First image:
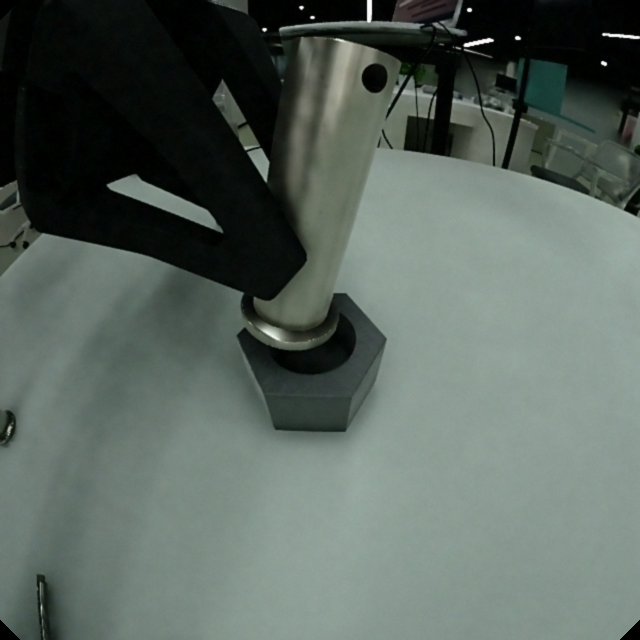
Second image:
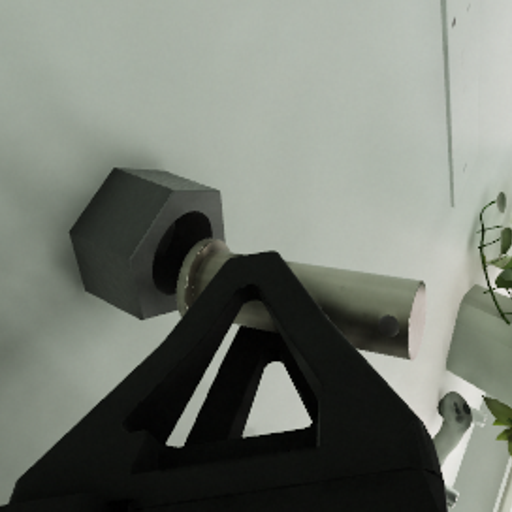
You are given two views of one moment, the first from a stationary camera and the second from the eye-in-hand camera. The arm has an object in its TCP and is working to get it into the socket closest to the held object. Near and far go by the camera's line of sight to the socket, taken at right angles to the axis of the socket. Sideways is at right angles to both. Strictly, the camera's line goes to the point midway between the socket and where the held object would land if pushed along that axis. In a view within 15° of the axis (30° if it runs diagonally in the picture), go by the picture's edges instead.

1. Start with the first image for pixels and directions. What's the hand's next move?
Tilt the object's tail end 12 degrees left and 2 degrees closer to the camera, pivoting on its leading end. Shift the object 0.6 cm right. Then guide it straight in.
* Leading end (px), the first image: (289, 313)
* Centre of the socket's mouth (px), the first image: (310, 336)
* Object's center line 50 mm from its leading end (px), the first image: (330, 117)
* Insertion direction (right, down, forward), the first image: [0.00, 0.69, 0.73]
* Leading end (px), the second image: (202, 282)
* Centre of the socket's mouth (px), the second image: (184, 253)
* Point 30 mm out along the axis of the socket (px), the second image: (265, 288)
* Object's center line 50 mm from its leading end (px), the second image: (365, 310)
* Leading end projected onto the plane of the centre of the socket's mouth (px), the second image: (176, 270)
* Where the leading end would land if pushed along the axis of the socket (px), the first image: (291, 338)
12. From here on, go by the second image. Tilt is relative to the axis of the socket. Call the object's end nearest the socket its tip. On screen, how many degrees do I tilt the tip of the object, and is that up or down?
12°, up
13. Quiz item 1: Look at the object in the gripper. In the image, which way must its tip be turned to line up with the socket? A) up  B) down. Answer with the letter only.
A
